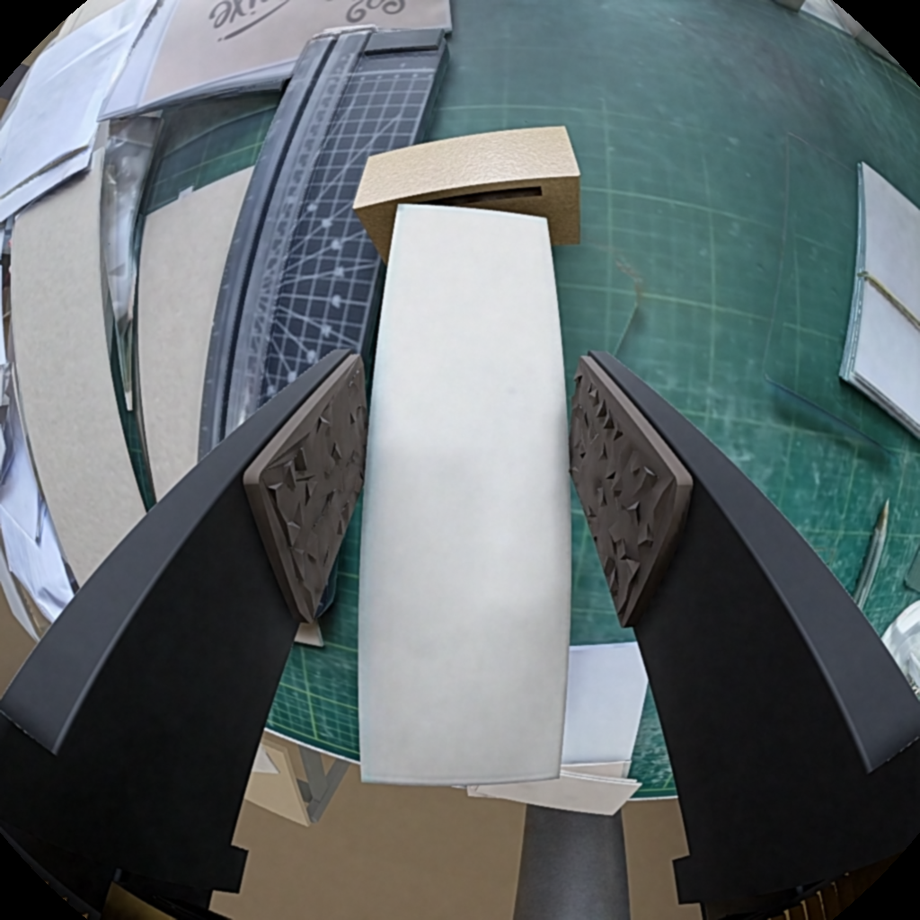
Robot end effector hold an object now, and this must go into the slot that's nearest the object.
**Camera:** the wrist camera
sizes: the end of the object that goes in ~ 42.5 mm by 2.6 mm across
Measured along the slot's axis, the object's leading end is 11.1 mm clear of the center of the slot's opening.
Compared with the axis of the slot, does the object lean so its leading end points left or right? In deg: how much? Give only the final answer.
0°
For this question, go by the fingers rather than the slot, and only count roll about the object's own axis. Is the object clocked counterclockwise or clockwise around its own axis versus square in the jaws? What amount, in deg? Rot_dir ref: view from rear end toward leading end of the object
clockwise, 6°
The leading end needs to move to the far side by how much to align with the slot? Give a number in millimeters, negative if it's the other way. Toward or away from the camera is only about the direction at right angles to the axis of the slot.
4.0
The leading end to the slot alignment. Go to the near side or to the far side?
far side
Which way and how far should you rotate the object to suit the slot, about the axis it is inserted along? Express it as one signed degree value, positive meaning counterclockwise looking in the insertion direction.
+17°
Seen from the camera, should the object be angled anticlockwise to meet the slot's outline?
Yes
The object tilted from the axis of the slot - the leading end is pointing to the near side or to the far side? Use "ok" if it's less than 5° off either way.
ok
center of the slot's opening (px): (471, 198)
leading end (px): (472, 210)
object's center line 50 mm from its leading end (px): (471, 355)
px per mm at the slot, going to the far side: 2.4
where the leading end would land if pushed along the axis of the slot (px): (472, 188)
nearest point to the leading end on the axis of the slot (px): (470, 220)
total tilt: 0°
